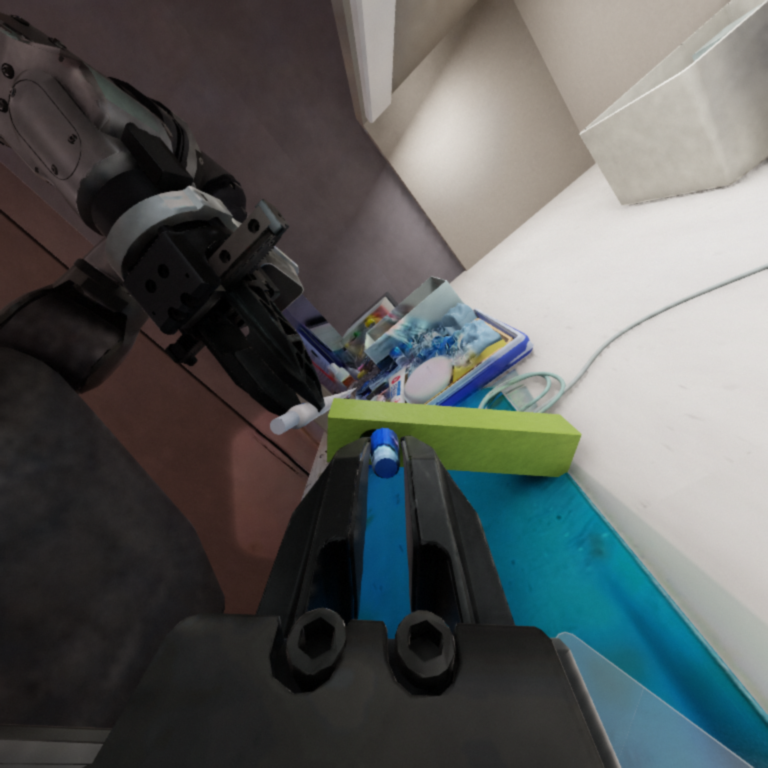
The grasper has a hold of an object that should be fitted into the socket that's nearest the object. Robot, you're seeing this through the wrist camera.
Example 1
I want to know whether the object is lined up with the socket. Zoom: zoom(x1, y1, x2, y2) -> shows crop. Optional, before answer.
zoom(320, 390, 440, 510)
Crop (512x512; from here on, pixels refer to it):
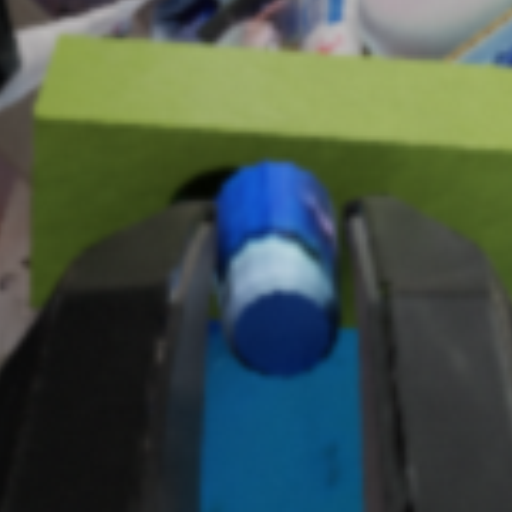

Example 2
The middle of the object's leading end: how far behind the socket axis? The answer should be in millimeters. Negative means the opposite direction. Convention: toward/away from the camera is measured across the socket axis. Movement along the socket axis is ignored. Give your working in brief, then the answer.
Leading end at (272, 215), socket at (230, 225)
Gap along the axis ≈ 5.4 mm
Pushed straight in, it lands at (272, 183)
Its miss has a component of 42.1 px toward the viewer
Scale that way ≈ 9.21 px/mm
Offset = 42.1 / 9.21 = 4.6 mm
Answer: -4.6
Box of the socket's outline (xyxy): [164, 167, 297, 280]
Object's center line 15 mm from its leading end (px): (280, 304)
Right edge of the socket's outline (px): (297, 225)
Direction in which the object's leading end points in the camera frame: [-0.04, -0.29, 0.96]
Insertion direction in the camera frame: [-0.01, -0.38, 0.93]
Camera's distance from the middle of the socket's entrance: 12.9 cm
